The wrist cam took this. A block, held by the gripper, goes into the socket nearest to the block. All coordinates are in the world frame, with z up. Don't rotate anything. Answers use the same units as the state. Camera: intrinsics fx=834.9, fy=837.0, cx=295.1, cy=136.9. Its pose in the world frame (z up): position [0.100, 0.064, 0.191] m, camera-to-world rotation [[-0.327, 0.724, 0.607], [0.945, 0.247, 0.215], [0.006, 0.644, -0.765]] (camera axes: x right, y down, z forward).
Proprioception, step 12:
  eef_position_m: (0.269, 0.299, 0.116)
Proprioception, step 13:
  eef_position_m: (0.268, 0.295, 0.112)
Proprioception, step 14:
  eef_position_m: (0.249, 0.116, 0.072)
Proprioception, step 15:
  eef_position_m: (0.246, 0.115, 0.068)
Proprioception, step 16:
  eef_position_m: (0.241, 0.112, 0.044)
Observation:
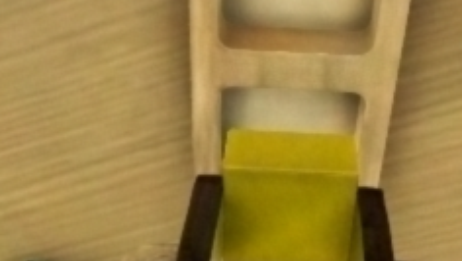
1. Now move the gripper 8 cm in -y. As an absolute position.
(0.241, 0.032, 0.044)
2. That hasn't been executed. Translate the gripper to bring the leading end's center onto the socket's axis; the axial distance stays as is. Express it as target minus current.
(0.005, 0.002, 0.000)
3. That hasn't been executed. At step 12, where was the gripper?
(0.269, 0.299, 0.116)
